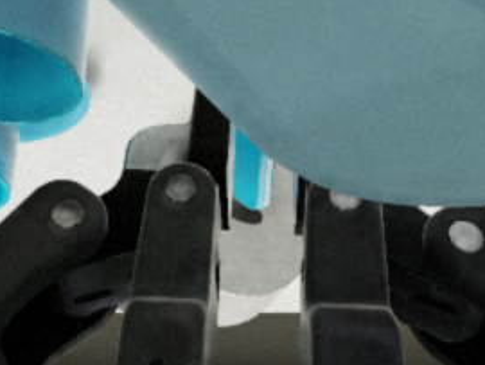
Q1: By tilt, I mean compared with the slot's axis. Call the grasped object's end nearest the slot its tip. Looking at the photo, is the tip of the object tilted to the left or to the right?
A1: To the right.
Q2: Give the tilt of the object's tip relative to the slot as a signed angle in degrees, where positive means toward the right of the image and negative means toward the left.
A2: +11.4°
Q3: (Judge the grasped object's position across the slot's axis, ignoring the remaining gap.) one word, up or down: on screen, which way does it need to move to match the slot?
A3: up
